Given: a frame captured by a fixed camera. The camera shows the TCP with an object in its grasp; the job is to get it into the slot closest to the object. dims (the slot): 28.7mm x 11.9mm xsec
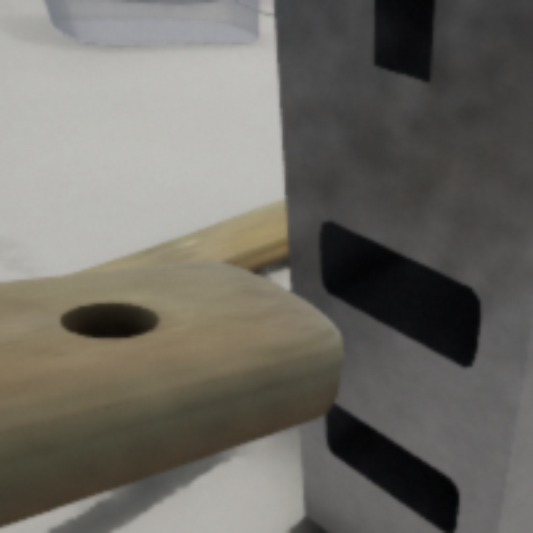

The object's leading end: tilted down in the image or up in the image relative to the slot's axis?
down
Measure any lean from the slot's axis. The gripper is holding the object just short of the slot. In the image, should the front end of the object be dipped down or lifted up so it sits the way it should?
up
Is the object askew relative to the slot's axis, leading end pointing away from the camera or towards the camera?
away
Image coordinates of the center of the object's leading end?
(296, 324)
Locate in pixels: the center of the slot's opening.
(393, 291)
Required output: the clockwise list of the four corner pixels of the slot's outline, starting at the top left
(318, 215), (483, 293), (474, 373), (321, 289)
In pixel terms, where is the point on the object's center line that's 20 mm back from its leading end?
(101, 364)
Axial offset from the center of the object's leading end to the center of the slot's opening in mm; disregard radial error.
14.8 mm
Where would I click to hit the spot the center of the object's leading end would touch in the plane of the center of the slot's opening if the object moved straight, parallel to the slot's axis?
(389, 280)
